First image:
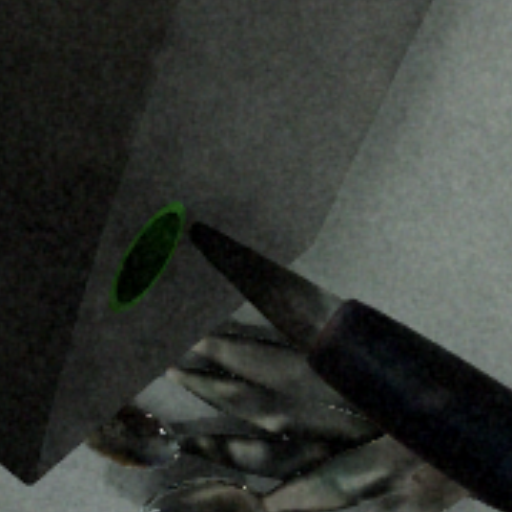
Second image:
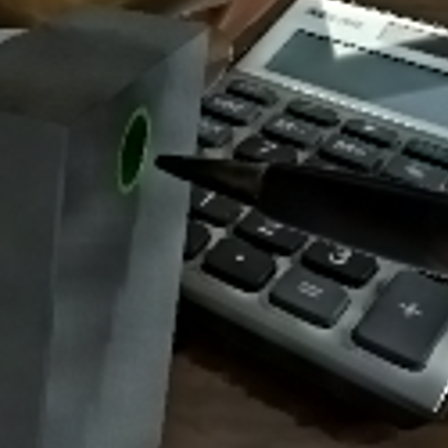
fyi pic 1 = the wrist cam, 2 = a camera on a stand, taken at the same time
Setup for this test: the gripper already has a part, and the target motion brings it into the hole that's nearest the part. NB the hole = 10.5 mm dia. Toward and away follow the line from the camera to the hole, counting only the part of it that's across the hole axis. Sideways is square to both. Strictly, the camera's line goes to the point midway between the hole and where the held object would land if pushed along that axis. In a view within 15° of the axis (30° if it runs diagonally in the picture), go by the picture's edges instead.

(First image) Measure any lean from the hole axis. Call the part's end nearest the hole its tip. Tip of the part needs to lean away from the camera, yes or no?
Yes
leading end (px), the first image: (190, 227)
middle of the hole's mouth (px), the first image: (148, 258)
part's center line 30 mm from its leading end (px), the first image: (444, 411)
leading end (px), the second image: (155, 160)
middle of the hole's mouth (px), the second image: (133, 150)
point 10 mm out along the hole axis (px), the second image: (201, 165)
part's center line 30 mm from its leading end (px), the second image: (362, 213)
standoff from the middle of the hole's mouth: 0.21 cm
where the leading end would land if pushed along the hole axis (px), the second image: (142, 157)
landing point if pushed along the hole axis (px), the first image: (174, 216)

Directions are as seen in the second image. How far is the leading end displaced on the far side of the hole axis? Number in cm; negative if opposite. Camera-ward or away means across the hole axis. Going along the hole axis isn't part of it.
0.48

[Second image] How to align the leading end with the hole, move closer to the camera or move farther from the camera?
closer
